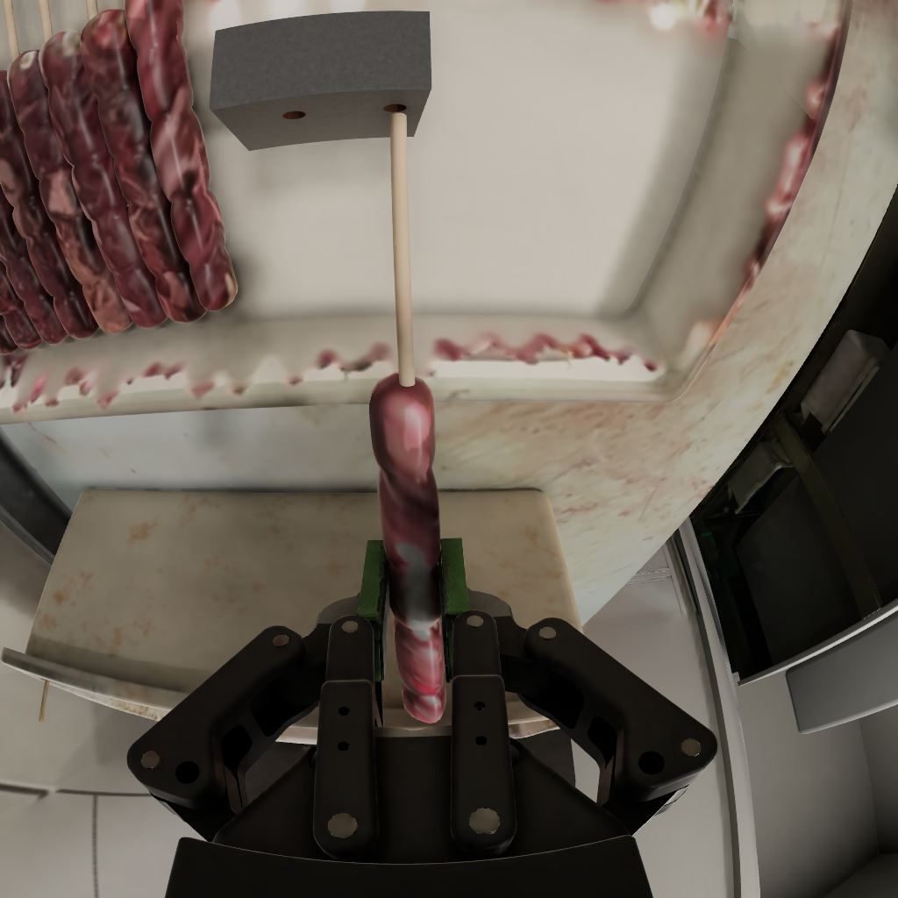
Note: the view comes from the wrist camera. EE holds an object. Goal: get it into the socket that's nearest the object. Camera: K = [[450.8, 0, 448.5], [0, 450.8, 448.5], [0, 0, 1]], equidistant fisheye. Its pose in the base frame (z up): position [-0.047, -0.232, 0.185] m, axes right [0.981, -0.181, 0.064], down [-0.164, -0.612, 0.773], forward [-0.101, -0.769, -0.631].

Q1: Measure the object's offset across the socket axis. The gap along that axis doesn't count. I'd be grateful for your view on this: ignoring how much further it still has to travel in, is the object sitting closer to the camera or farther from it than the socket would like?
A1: farther
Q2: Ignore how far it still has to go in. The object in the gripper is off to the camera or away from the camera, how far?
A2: Away from the camera, 2.1 mm.
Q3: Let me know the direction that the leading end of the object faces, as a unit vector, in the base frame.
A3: [0.17, 0.86, -0.48]
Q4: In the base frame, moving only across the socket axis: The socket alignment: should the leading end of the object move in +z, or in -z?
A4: +z
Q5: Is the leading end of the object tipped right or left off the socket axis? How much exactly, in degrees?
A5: right, 0.4°
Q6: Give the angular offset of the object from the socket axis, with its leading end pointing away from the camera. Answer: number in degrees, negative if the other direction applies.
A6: -0.8
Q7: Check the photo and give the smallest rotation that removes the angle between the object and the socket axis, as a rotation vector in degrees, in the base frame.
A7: [-1, 0, 0]
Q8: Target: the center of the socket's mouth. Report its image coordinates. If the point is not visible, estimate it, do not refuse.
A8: [395, 108]
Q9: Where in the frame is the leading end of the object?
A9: [398, 114]
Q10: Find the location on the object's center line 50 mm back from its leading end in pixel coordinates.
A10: [403, 300]
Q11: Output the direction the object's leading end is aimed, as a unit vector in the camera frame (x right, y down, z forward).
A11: [-0.02, -0.92, -0.38]
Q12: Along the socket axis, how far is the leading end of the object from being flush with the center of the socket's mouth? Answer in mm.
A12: 1.1 mm
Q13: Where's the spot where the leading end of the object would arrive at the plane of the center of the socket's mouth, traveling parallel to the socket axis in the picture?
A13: [398, 110]
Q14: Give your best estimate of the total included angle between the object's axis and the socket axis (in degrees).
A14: 0.9°
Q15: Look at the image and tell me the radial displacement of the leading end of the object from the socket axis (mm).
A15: 2.2 mm
